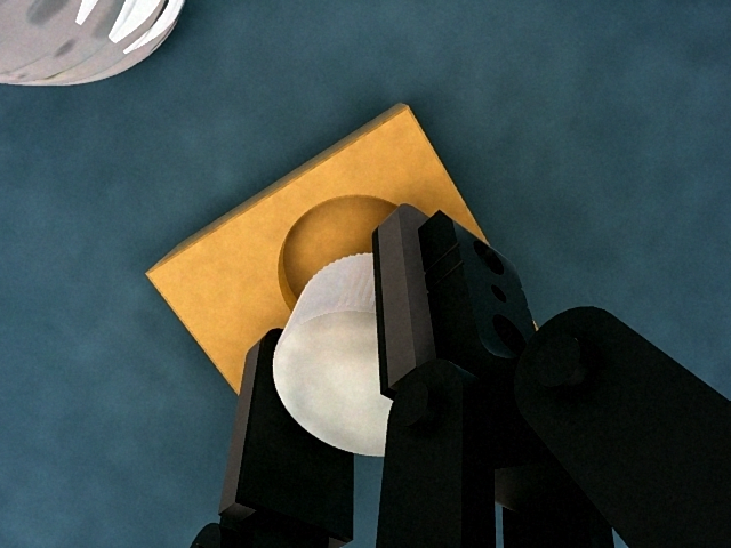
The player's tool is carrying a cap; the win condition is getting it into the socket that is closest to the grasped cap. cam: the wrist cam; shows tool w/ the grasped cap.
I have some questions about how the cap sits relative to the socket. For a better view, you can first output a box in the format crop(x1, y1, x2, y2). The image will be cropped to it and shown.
crop(200, 90, 590, 480)
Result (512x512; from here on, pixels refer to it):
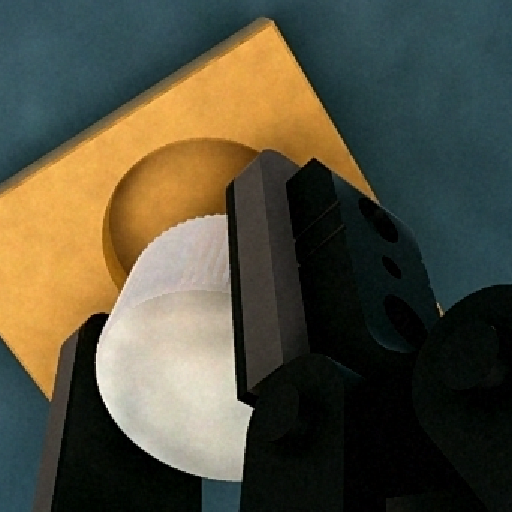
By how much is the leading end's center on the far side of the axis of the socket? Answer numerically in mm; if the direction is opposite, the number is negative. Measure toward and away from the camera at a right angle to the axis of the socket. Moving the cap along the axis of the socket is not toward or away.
+2.0
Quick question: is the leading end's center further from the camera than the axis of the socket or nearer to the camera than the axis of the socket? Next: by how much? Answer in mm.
2.0 mm further
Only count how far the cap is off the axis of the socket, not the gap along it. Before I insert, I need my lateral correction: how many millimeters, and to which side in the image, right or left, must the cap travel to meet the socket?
4.8 mm, left
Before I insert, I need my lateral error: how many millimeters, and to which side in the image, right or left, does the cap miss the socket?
4.8 mm, right
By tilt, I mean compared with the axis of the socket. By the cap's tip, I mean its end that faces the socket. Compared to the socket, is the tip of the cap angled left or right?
Right.
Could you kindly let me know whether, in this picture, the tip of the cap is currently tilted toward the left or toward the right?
The tip is tilted toward the right.
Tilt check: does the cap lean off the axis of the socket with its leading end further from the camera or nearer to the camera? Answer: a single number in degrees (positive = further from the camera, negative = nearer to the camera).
-14
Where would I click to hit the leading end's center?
[238, 312]
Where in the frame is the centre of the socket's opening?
[205, 240]
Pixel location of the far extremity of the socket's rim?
[209, 335]
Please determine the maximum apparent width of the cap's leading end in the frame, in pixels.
228
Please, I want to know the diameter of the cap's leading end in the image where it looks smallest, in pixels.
183
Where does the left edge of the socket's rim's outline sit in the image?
[102, 243]
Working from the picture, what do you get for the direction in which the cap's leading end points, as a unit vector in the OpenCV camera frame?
[0.19, -0.50, 0.84]
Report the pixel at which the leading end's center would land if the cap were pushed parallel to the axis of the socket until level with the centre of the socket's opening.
[232, 250]
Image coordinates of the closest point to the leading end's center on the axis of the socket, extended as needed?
[204, 300]
